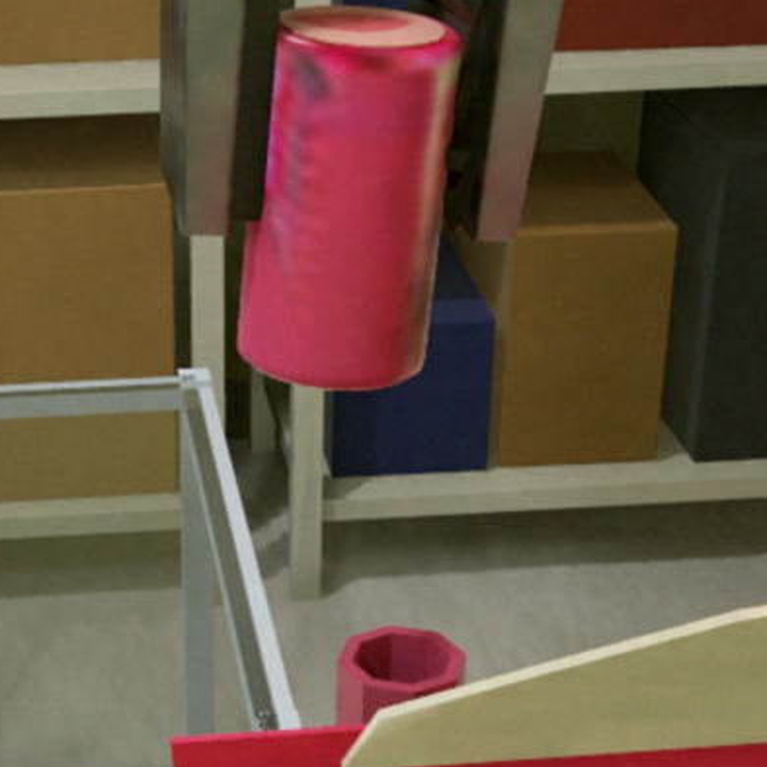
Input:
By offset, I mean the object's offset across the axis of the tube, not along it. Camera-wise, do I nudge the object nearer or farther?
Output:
farther
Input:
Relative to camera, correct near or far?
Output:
Far
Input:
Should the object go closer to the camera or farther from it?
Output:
Farther
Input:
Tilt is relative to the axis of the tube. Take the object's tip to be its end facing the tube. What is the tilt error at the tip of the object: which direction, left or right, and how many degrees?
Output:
Left, 4°
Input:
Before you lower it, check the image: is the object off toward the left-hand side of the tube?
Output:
Yes
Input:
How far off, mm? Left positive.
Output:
7.6 mm
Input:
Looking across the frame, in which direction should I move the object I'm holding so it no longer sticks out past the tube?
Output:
To the right.
